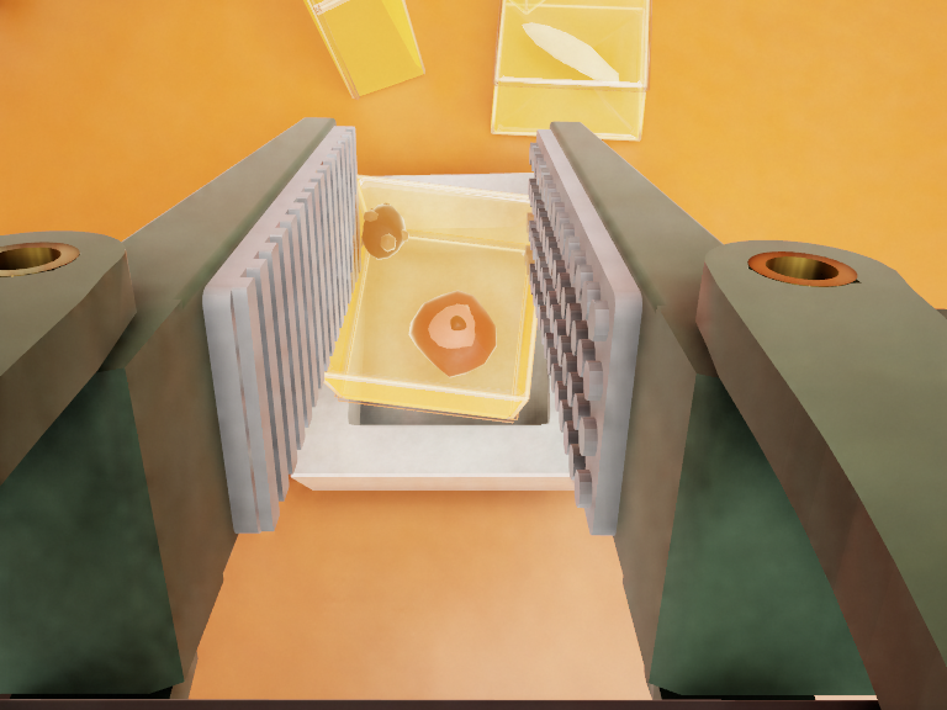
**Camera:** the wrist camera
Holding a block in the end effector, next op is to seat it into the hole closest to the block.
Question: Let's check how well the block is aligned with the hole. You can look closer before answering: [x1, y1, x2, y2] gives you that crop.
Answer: [350, 190, 790, 630]
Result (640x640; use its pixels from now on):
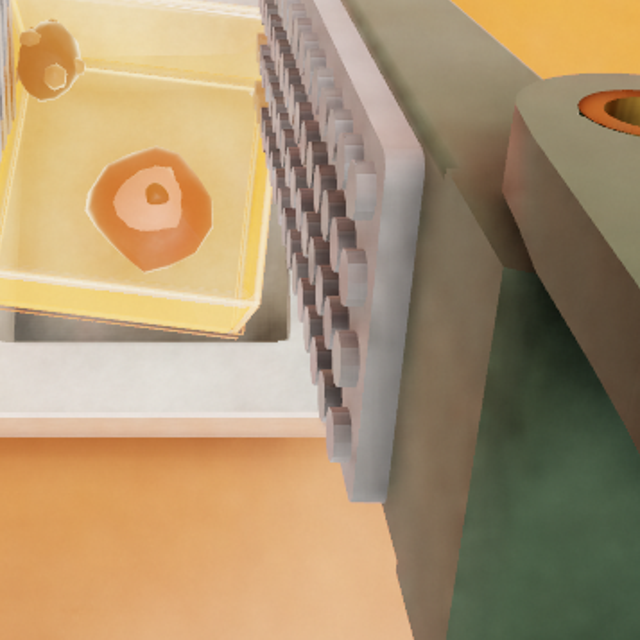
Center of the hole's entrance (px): [145, 193]
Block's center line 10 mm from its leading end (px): [127, 156]
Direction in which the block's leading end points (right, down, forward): [-0.02, 0.33, 0.94]
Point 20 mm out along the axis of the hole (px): [128, 121]
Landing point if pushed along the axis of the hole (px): [131, 200]
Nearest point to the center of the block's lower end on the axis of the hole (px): [143, 185]

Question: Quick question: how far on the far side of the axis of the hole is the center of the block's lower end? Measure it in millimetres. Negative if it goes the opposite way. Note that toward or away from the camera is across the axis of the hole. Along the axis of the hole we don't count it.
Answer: 0

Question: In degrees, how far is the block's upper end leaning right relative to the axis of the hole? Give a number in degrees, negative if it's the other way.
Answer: 4

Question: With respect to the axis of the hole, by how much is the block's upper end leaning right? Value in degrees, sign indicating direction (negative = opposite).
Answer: 4

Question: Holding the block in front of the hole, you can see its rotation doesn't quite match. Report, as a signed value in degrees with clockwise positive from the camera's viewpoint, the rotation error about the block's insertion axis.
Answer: +7 degrees

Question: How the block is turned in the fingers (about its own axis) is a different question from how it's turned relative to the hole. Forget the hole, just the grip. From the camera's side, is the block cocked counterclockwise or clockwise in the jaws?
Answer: clockwise

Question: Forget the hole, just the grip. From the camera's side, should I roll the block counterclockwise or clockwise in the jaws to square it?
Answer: counterclockwise
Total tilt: 4 degrees
